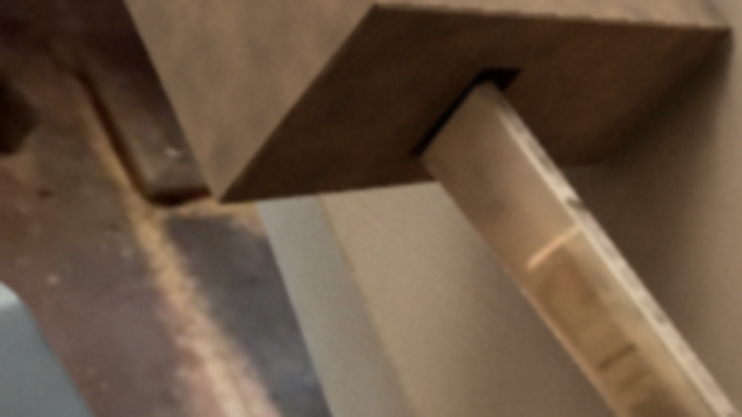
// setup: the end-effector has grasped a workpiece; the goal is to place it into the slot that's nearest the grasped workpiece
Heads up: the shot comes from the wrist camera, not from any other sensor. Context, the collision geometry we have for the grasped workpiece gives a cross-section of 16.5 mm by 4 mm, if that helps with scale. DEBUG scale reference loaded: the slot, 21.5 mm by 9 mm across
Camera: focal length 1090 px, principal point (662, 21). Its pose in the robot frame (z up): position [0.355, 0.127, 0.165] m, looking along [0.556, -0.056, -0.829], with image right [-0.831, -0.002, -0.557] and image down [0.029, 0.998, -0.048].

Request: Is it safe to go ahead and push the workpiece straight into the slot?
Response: Not yet. Tilt the workpiece's rear end 7° left and 13° towards the camera, pivoting on its leading end. Shift the workpiece 6.1 mm away from the camera. Then push it straight in.
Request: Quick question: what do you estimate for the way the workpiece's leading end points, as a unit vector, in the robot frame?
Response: [0.59, -0.77, 0.26]
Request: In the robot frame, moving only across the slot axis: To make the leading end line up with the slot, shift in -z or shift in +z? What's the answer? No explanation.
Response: -z
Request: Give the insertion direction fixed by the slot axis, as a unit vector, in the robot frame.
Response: [0.64, -0.77, 0.00]
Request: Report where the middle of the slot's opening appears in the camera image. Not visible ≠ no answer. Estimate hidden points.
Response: (464, 112)
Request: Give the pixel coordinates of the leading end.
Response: (452, 113)
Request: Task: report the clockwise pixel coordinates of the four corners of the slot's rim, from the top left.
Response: (483, 67), (524, 68), (447, 153), (405, 157)
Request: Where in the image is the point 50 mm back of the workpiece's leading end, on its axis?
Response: (663, 387)
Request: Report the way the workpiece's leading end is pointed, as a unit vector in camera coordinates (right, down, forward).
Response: [-0.63, -0.76, 0.15]
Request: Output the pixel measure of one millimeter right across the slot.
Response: 6.6
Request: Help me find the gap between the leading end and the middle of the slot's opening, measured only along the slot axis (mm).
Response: 2.0 mm
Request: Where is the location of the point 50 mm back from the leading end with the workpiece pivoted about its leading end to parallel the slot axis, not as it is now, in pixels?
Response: (626, 413)
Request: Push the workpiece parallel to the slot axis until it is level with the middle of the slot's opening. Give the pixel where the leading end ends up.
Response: (446, 103)
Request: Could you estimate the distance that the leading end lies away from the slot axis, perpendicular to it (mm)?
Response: 6.3 mm
